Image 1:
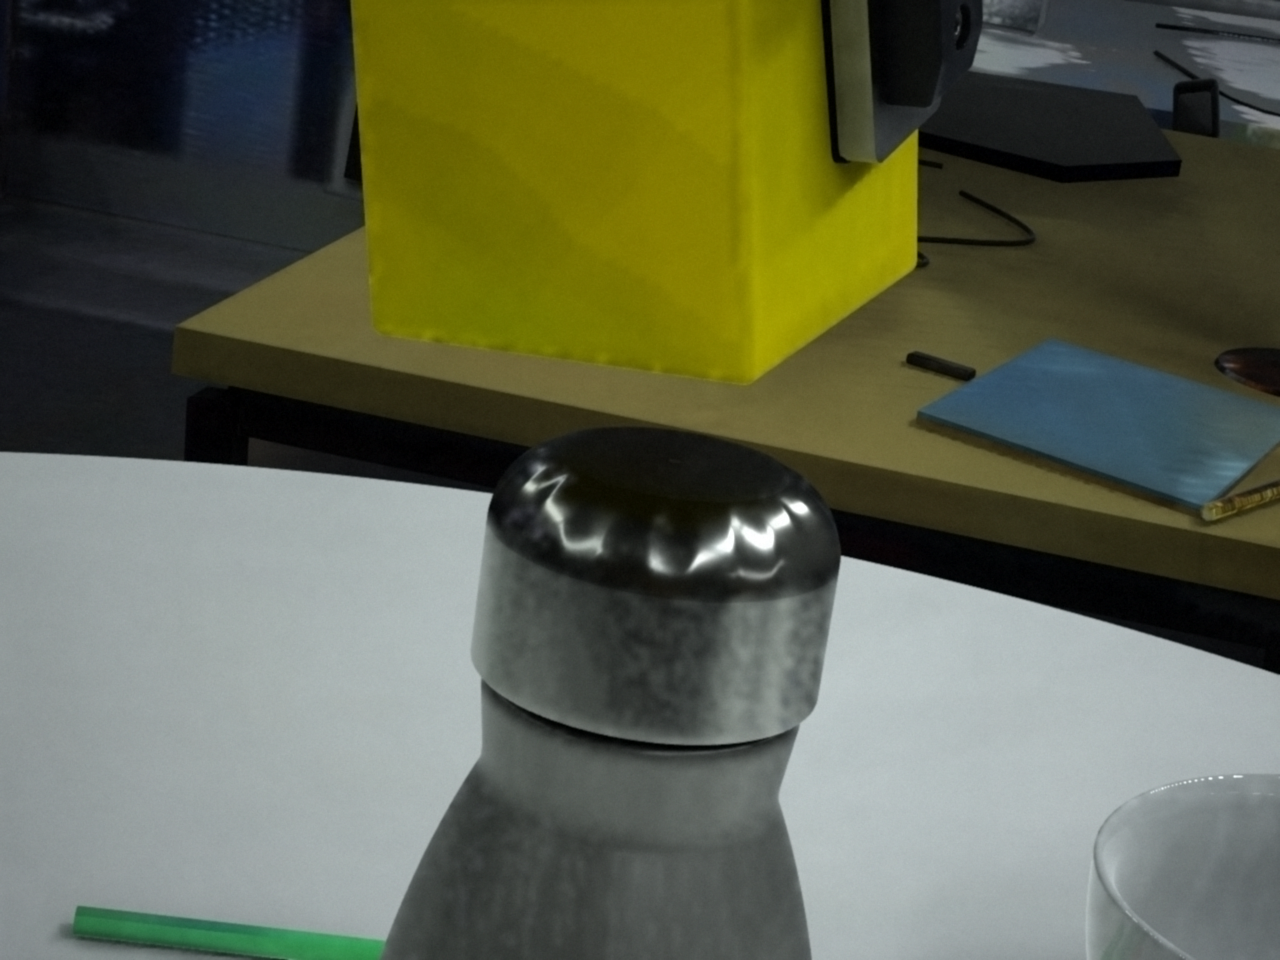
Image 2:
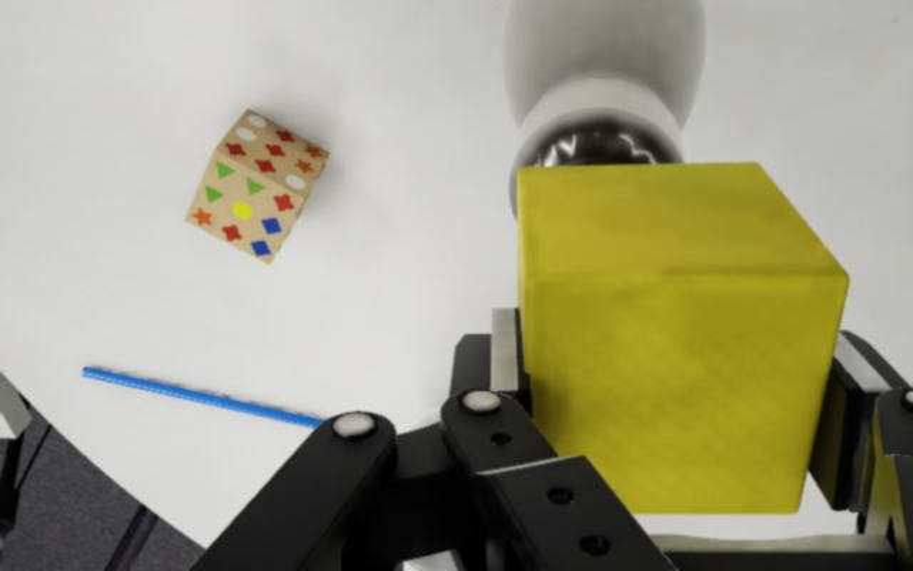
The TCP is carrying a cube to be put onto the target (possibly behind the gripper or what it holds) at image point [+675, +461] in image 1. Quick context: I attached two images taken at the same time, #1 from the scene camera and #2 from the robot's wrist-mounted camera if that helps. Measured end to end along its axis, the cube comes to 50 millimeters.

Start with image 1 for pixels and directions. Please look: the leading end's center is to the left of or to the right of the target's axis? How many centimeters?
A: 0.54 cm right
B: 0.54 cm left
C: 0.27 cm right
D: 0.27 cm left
B
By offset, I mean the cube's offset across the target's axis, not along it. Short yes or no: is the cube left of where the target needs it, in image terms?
Yes
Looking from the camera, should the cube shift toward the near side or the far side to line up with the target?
Near side
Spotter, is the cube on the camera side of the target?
No
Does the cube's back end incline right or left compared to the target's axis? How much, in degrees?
left, 9°
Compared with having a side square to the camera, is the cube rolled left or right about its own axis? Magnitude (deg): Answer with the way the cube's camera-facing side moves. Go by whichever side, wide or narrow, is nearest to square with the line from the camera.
left, 28°
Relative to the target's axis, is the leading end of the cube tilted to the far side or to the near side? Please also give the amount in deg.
far side, 4°
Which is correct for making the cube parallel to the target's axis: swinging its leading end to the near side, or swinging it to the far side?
near side
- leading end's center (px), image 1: (652, 303)
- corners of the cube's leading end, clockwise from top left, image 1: (368, 337), (571, 231), (920, 271), (750, 390)
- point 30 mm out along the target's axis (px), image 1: (710, 216)
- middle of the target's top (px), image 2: (595, 210)
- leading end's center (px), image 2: (629, 268)
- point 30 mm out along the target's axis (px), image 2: (593, 285)
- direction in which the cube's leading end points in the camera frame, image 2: [0.04, -0.48, 0.88]
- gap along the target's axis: 1.71 cm
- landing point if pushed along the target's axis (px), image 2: (628, 227)
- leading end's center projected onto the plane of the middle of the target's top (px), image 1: (633, 437)
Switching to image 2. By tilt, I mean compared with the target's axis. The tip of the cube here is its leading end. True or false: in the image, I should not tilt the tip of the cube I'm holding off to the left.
True
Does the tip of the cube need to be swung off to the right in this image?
Yes.
